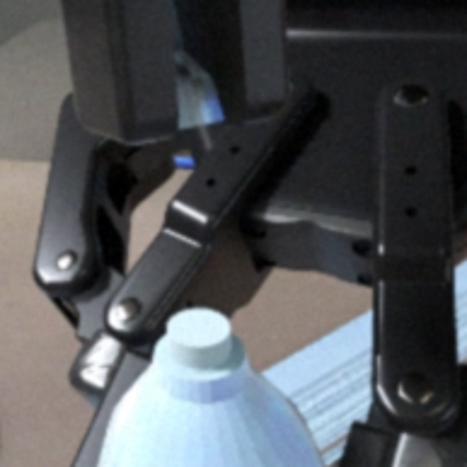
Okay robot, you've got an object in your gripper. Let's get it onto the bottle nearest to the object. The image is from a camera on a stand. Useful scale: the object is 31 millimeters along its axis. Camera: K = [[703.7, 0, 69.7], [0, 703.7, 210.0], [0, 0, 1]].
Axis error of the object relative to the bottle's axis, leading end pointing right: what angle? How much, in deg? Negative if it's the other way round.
+7.2

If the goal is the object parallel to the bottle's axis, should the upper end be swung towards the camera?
Yes

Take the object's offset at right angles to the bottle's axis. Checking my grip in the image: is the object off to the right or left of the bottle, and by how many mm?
Left, 1.3 mm

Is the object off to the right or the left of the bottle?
It's off to the left.

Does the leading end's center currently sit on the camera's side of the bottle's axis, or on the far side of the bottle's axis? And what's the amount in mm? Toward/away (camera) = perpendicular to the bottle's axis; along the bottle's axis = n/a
Far side, 5.4 mm
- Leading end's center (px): [177, 129]
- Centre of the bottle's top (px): [198, 327]
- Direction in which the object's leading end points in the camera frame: [0.20, 0.98, 0.09]
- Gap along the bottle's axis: 28.2 mm
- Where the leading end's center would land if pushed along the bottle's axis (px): [187, 305]
